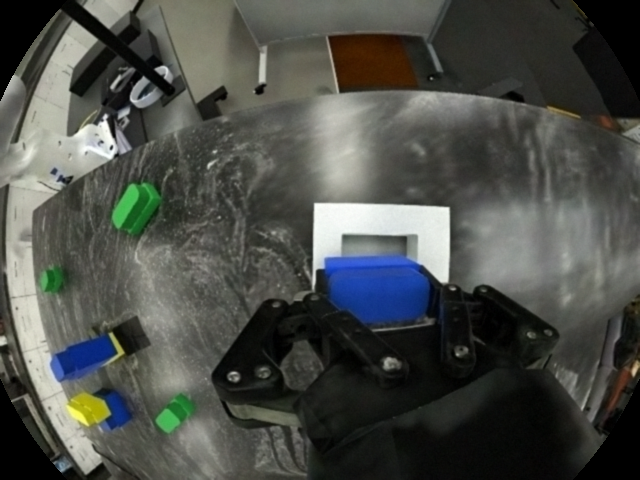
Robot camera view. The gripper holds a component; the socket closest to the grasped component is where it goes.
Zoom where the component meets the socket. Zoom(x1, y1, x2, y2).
zoom(280, 200, 480, 400)
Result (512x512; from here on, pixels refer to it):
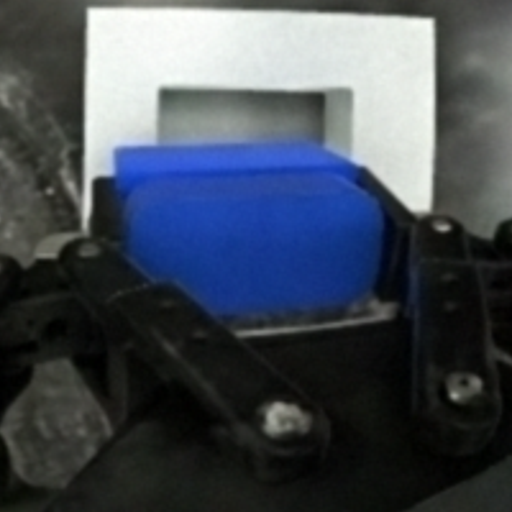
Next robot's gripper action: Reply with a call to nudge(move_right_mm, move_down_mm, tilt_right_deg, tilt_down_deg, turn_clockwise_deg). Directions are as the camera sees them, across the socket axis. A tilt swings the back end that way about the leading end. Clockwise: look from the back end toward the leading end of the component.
nudge(13.8, -17.6, -5, -7, 2)
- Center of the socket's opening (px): [257, 136]
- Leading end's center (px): [215, 193]
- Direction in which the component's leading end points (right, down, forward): [0.00, -0.10, 1.00]
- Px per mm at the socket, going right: 3.1
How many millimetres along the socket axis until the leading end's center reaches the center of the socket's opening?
Can't tell exactly from nearly end-on: about 0 to 14 mm. A look from the side would help.
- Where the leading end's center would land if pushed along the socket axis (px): [214, 191]
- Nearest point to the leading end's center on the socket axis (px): [259, 136]
